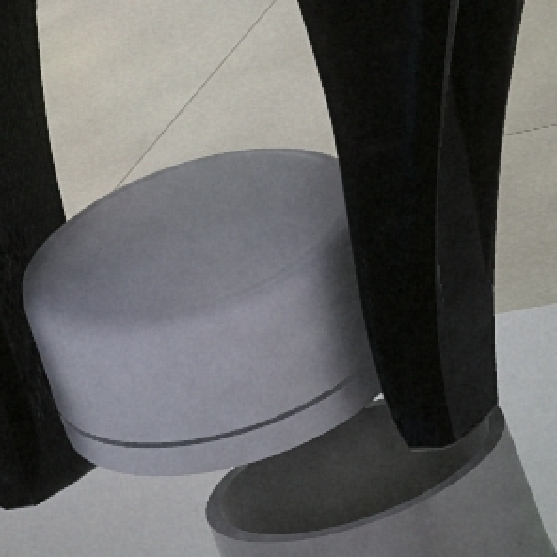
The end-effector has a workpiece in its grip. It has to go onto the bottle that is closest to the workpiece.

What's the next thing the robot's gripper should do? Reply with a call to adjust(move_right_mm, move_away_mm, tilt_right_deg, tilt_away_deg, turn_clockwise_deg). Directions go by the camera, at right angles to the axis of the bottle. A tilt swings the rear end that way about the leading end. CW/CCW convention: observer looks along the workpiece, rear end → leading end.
adjust(8.2, -6.9, -1, 8, 0)
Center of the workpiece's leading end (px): (238, 374)
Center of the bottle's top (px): (354, 464)
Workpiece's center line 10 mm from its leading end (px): (211, 294)
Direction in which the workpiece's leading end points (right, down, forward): [0.30, 0.86, 0.42]
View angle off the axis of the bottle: 68.4°
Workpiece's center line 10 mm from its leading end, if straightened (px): (208, 290)
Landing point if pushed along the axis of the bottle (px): (273, 468)
